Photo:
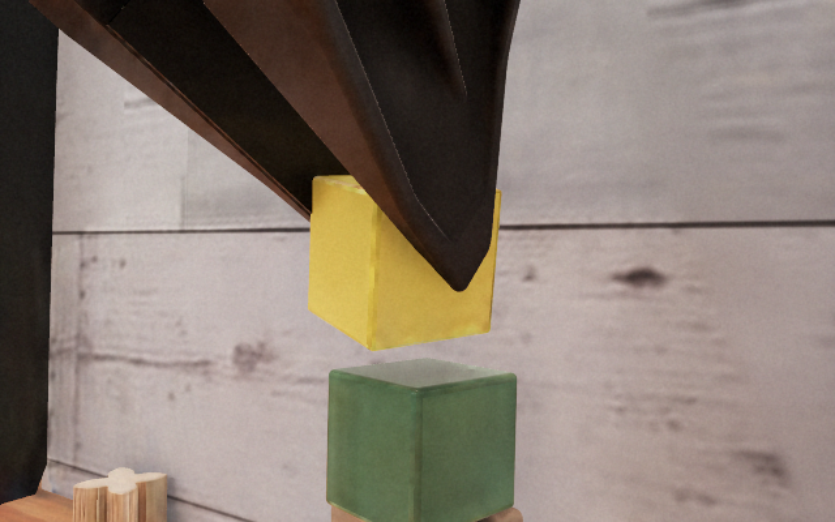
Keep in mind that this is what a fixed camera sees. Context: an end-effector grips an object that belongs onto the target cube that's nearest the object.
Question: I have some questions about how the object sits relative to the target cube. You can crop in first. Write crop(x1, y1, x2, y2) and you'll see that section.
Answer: crop(170, 62, 630, 522)
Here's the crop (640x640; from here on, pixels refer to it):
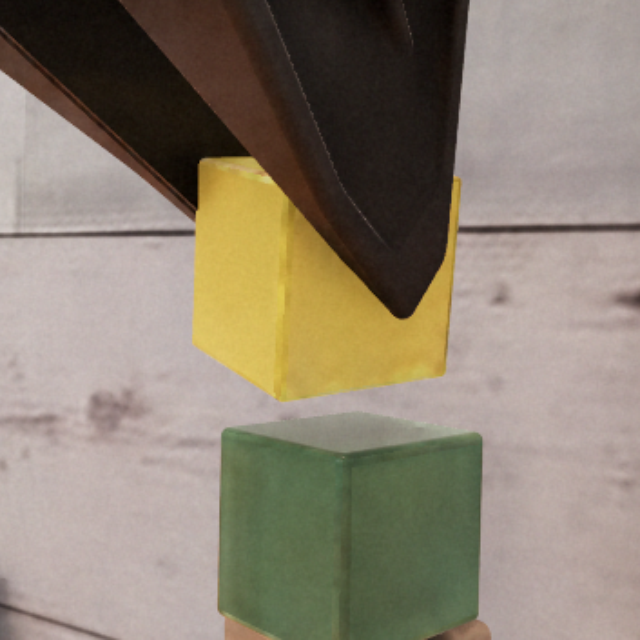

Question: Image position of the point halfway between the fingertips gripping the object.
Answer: (345, 265)

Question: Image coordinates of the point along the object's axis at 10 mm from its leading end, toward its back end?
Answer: (319, 298)

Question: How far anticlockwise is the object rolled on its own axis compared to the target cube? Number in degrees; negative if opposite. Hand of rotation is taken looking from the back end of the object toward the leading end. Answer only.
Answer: -9

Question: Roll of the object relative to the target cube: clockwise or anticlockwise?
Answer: clockwise

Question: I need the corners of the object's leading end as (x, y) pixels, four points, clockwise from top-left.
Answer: (189, 347), (344, 329), (448, 377), (277, 404)

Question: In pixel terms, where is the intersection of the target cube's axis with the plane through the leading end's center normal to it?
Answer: (353, 363)

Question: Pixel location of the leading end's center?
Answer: (316, 361)

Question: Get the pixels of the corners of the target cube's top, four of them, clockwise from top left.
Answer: (216, 426), (358, 409), (488, 431), (343, 456)

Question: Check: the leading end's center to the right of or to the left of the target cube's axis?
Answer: left

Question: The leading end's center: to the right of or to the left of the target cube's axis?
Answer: left

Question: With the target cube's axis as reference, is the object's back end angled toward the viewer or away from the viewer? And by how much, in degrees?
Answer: 12 deg toward

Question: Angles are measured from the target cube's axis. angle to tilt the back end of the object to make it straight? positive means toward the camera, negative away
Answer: -12°

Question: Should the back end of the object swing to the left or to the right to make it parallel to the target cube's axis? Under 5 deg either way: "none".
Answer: none

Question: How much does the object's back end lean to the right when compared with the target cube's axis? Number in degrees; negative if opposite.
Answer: 2

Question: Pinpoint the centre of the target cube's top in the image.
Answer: (351, 429)

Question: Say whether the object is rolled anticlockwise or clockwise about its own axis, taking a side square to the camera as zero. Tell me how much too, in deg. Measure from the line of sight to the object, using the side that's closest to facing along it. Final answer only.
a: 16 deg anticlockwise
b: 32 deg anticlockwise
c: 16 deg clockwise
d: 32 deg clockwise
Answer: b

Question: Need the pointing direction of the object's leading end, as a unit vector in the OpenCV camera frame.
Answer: [-0.06, 0.98, 0.20]

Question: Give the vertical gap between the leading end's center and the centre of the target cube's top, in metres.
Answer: 0.0100

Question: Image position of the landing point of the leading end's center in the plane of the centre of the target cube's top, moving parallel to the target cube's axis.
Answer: (314, 427)
